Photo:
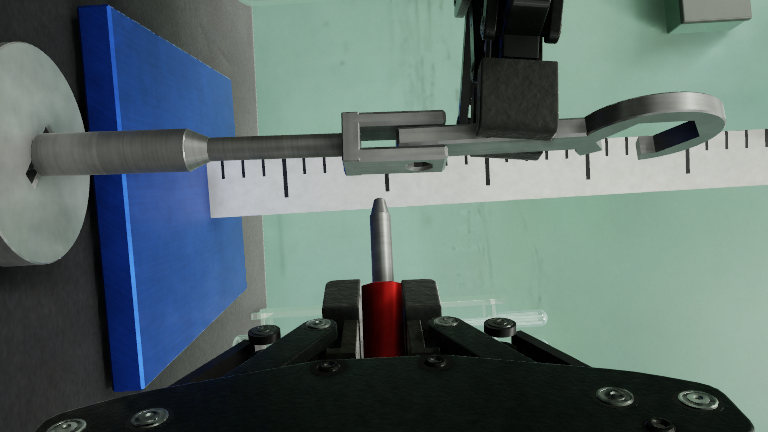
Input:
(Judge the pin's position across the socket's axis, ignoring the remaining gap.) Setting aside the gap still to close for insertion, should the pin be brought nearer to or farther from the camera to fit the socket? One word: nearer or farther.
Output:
farther
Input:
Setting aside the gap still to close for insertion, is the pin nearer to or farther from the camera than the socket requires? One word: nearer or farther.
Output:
nearer
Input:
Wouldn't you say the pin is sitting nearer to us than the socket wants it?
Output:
Yes
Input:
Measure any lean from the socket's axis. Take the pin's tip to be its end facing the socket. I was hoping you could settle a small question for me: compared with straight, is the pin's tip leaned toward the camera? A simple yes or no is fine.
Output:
No
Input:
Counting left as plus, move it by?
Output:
-10.1 mm
